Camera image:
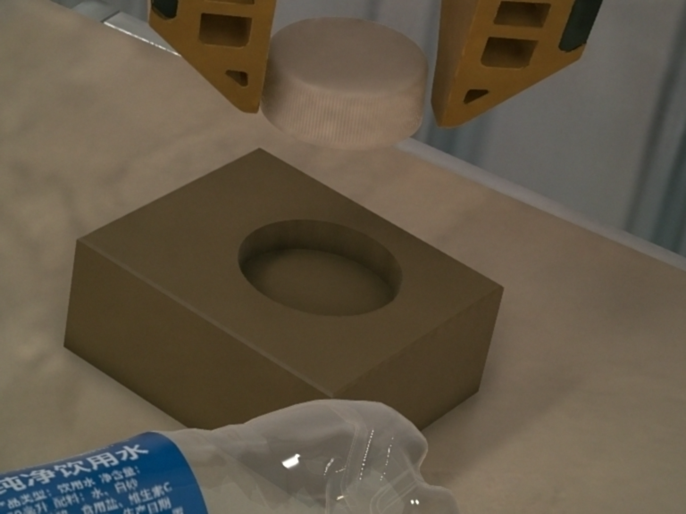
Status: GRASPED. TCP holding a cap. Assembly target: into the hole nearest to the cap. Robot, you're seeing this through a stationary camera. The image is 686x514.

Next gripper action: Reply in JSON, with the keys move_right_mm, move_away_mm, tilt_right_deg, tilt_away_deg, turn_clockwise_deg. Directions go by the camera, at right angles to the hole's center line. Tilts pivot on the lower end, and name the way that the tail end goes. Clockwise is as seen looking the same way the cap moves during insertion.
{"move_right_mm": 2.2, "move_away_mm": -15.8, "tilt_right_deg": 3, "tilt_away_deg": 0, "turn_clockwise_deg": 0}
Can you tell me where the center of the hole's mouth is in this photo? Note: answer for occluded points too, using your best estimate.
x=320, y=266
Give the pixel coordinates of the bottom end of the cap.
x=340, y=107
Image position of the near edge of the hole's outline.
x=311, y=313
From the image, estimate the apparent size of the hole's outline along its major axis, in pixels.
167 px
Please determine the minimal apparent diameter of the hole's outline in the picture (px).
93 px
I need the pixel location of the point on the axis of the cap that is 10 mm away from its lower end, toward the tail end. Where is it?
x=345, y=67
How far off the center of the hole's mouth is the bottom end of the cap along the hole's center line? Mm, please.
31 mm
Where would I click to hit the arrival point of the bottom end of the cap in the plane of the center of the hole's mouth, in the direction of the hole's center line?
x=318, y=226
